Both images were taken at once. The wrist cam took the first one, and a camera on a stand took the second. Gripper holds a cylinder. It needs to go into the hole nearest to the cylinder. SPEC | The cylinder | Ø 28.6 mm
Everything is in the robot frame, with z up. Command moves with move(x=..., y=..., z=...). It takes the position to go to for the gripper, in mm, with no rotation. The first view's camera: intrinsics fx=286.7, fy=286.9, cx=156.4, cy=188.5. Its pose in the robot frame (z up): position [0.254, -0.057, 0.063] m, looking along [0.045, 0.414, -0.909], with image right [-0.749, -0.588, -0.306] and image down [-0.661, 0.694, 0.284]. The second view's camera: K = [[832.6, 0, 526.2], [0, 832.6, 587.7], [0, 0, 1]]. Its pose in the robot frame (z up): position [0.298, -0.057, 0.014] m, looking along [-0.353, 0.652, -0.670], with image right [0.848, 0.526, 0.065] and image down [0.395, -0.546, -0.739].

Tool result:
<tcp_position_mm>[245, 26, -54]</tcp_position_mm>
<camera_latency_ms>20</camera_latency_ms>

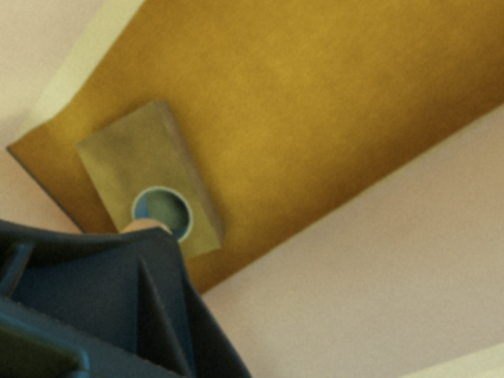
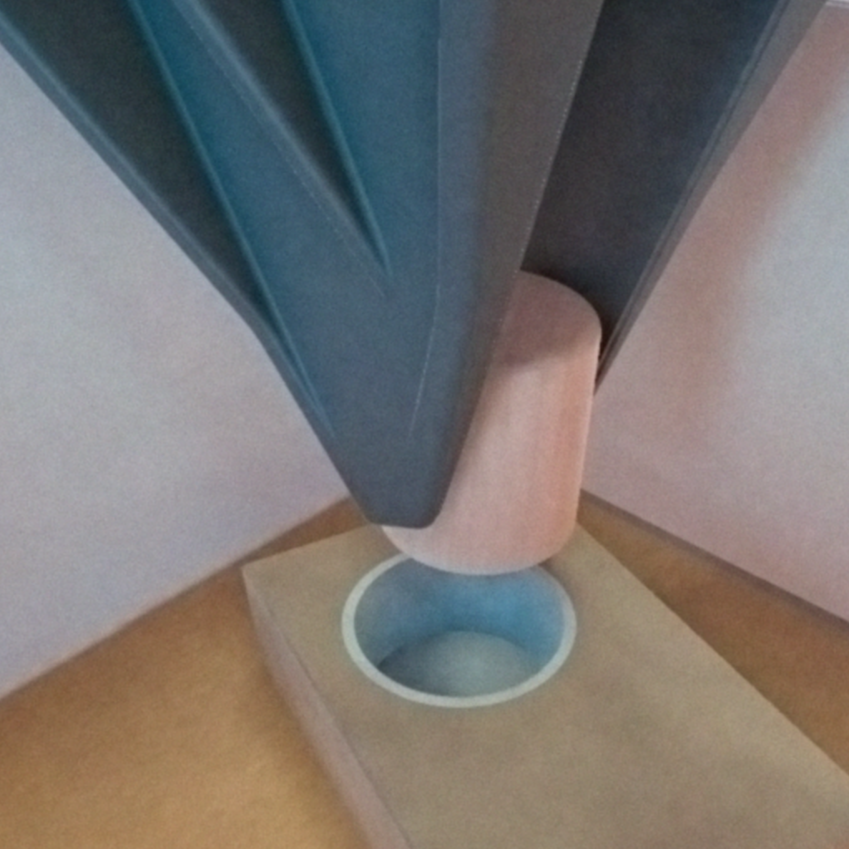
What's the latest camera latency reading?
20 ms
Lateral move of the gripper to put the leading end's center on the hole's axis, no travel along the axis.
move(x=249, y=15, z=-54)
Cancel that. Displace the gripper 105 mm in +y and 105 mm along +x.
move(x=350, y=131, z=-54)
